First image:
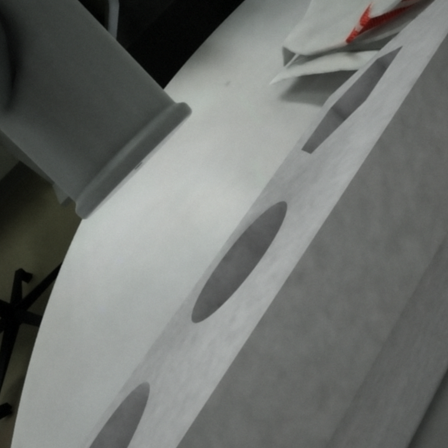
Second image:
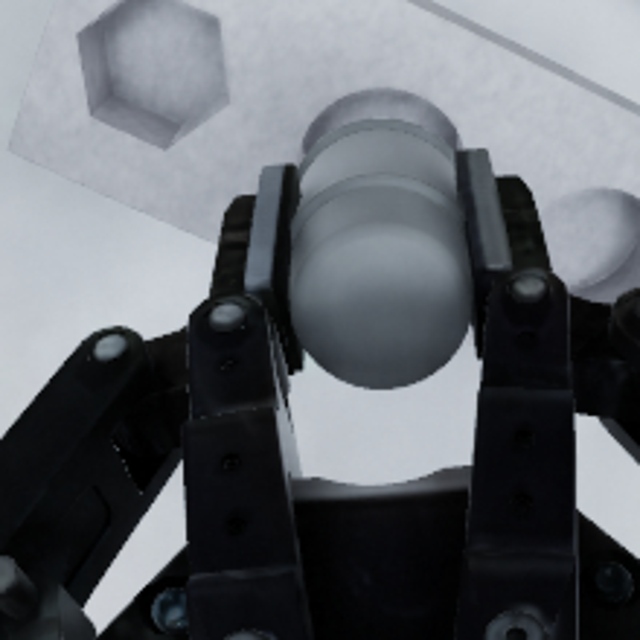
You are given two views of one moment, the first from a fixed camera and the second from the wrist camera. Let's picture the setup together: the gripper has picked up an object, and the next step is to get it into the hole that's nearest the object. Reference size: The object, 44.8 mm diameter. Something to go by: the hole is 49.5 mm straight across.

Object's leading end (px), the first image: (140, 168)
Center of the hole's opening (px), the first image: (236, 260)
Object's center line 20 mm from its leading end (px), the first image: (85, 112)
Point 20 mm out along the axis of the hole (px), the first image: (188, 223)
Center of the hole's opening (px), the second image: (381, 170)
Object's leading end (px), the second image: (381, 209)
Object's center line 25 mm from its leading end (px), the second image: (381, 235)
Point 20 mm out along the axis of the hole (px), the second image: (383, 197)
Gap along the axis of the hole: 40.9 mm
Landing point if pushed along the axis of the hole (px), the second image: (378, 151)
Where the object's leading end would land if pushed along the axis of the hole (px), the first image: (246, 251)

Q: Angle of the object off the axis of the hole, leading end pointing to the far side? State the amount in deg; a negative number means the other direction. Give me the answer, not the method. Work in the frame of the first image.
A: 8

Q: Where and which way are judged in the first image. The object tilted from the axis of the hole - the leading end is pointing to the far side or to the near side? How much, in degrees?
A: 8° to the far side

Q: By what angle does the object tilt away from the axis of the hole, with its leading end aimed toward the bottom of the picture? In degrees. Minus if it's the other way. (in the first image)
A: 8

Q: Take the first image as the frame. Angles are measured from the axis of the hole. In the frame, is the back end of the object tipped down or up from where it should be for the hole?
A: up

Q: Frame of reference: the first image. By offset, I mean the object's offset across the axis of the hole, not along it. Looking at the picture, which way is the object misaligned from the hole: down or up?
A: Up

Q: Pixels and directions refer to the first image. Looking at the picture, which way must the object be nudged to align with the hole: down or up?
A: Down

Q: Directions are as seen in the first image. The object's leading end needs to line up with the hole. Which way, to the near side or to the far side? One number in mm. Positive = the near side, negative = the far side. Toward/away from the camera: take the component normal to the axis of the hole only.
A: -3.8
